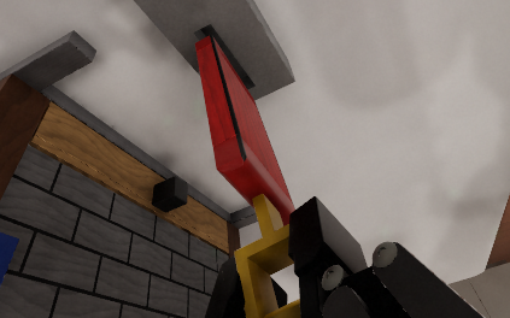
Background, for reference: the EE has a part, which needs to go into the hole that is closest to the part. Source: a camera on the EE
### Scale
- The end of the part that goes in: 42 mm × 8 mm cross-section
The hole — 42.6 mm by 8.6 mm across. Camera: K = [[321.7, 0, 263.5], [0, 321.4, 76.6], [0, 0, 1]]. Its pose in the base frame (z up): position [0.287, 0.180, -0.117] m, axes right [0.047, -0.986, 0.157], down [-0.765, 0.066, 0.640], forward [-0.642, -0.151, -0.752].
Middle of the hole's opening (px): [227, 61]
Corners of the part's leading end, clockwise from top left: [194, 42], [211, 33], [254, 99], [239, 107]
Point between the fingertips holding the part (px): [288, 254]
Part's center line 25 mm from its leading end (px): [237, 108]
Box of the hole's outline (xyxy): [193, 23, 255, 93]
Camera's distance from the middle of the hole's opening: 15.2 cm
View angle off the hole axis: 37°
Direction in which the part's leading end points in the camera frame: [-0.25, -0.55, 0.79]
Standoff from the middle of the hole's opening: 8.8 mm
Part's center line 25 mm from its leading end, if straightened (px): [231, 114]
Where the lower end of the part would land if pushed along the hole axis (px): [225, 61]

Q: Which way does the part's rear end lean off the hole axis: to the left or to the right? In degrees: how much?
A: Right, 6°

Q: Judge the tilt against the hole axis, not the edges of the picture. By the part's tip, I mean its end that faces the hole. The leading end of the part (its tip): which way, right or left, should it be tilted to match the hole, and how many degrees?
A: Right, 6°

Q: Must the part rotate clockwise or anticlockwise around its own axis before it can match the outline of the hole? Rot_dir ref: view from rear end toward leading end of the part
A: Anticlockwise

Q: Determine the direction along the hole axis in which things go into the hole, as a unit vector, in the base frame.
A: [0.00, 0.00, -1.00]

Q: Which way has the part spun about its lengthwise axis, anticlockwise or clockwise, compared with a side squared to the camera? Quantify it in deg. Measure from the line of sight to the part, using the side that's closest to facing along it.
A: Anticlockwise, 15°

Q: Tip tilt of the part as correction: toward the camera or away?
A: As correction, the tip should be tilted 5° toward the camera.

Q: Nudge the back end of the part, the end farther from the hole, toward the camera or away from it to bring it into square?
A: Away from it

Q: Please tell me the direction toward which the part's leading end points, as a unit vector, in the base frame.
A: [-0.10, 0.09, -0.99]

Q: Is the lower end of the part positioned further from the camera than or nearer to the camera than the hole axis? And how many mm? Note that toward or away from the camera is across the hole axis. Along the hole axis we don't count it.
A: Nearer, 0.1 mm

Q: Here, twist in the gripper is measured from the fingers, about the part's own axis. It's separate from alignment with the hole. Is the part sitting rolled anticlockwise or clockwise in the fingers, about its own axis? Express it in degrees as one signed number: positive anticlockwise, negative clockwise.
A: -15
